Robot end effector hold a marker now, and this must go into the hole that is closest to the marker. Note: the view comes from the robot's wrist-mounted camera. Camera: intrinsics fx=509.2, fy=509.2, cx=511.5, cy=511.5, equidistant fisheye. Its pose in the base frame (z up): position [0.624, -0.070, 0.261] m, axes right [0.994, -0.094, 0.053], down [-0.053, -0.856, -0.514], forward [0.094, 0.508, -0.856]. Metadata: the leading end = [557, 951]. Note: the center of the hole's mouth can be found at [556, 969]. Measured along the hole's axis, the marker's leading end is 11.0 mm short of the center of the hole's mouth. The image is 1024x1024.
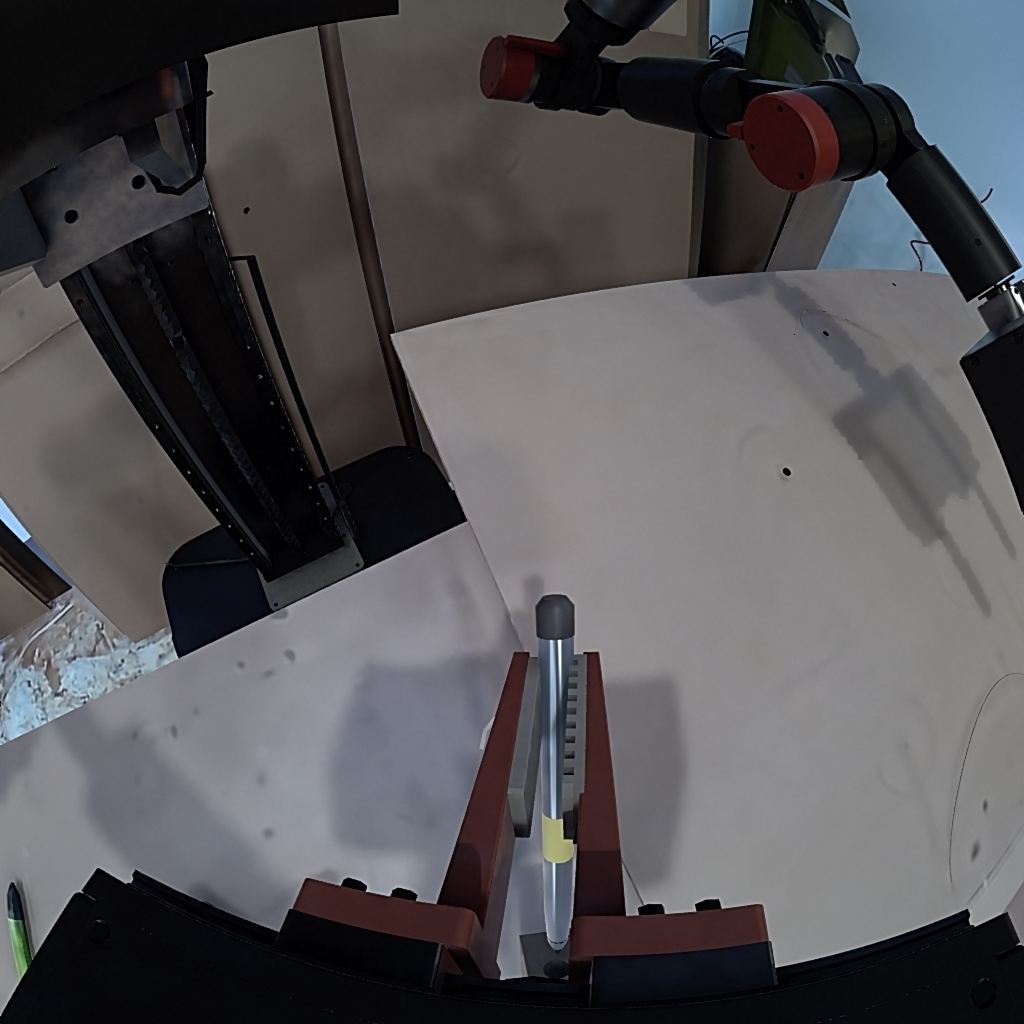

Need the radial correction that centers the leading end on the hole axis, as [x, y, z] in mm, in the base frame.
[-0.4, 0.1, -0.1]
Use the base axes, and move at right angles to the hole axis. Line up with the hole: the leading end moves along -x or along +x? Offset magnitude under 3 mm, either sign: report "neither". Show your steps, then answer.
Move right ≈ -0.4 mm, along [0.99, -0.08, 0.13]
Move farther from the camera ≈ 0.1 mm, along [0.15, 0.50, -0.85]
x: -0.4 × 0.99 + 0.1 × 0.15 = -0.4 mm
Answer: neither
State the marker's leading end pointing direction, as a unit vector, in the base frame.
[0.00, -0.82, -0.58]
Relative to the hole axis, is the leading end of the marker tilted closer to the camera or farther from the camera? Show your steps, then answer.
If it were straight, the marker would be seen about 40° from end-on
It's seen about 36° from end-on
Its back end leans 40 - 36 = 4° closer to the camera, so its leading end points farther from the camera
Answer: Farther
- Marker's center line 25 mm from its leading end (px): [557, 909]
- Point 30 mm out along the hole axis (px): [555, 916]
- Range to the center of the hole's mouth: 20.4 cm
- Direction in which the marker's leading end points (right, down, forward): [0.04, 1.00, 0.08]
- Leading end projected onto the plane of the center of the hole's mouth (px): [557, 969]
